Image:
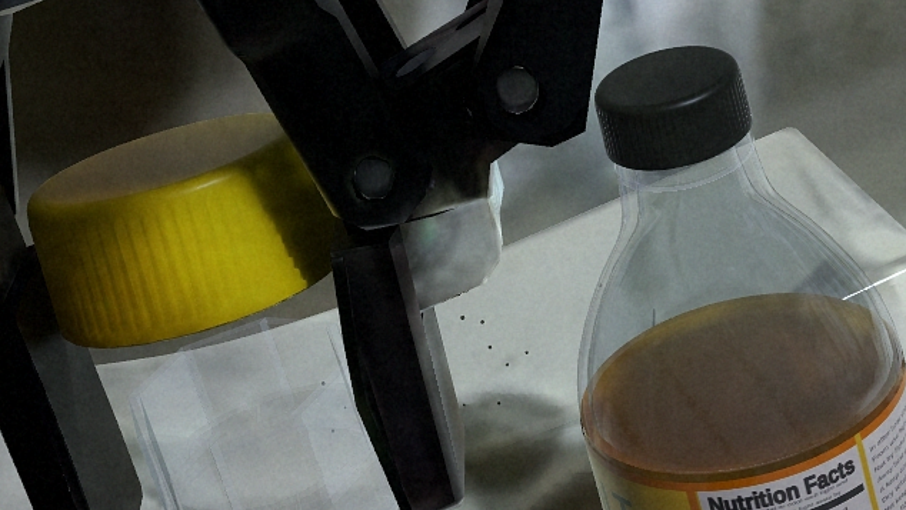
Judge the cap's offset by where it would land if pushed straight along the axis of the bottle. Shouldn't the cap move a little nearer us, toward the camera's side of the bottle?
No
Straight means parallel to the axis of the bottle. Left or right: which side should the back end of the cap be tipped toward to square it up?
Left
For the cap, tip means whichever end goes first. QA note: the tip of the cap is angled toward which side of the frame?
Left
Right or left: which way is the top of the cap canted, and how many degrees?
Right, 2 degrees
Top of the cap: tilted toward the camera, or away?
Away
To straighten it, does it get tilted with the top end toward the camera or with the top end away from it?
Top toward
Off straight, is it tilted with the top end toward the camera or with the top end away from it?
Top away
